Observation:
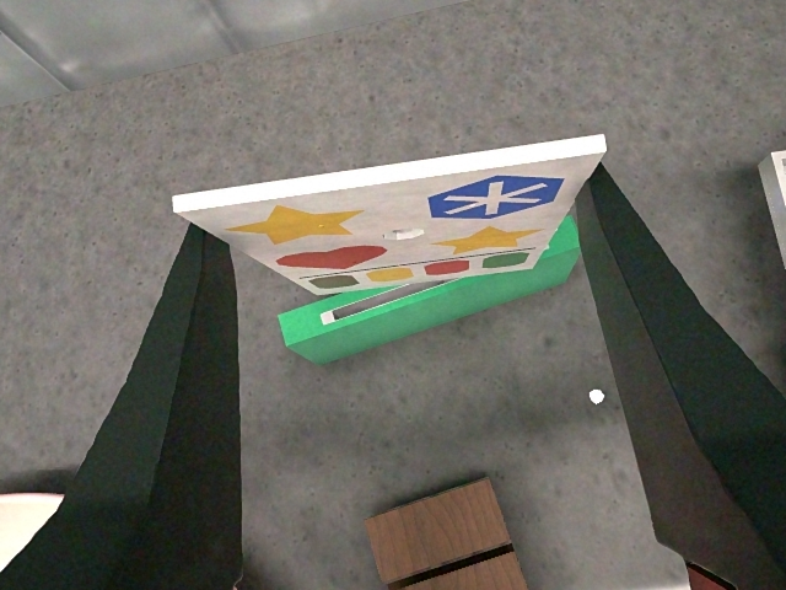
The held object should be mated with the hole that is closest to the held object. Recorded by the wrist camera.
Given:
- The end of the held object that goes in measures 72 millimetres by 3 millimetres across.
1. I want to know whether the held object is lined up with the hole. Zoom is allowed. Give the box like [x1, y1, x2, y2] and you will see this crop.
[170, 0, 580, 410]
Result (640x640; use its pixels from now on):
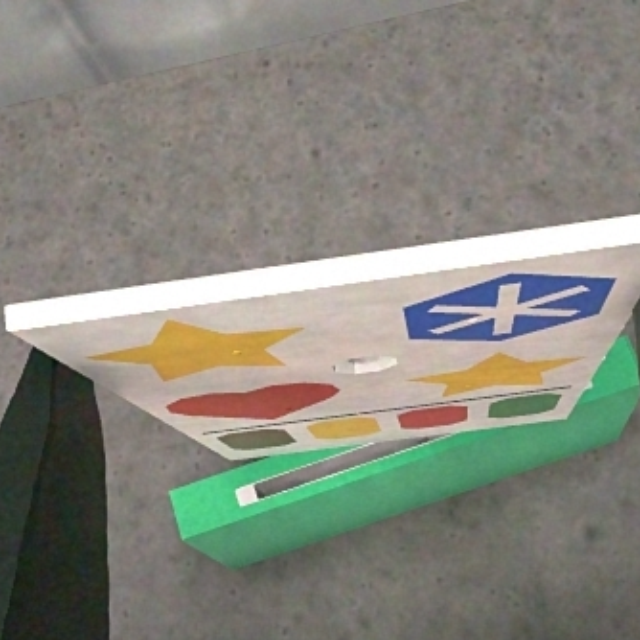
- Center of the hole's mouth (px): [412, 438]
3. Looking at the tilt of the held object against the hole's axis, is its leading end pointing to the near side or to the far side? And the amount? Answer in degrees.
Far side, 6.7°
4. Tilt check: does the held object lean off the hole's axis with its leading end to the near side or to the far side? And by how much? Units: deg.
Far side, 6.7°
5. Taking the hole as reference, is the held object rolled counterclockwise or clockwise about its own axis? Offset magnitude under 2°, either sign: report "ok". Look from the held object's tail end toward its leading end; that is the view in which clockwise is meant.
Clockwise
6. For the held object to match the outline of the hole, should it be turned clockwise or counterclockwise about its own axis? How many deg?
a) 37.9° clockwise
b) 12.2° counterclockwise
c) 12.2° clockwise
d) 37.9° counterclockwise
b
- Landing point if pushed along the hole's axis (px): [397, 442]
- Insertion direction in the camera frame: [0.13, 0.25, 0.96]
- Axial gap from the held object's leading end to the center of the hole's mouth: 7.0 mm
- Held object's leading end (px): [394, 433]
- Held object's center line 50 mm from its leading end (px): [374, 382]
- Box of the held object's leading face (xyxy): [229, 405, 565, 460]
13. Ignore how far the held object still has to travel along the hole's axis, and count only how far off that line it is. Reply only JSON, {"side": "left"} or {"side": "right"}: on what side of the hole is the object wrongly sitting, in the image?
{"side": "left"}
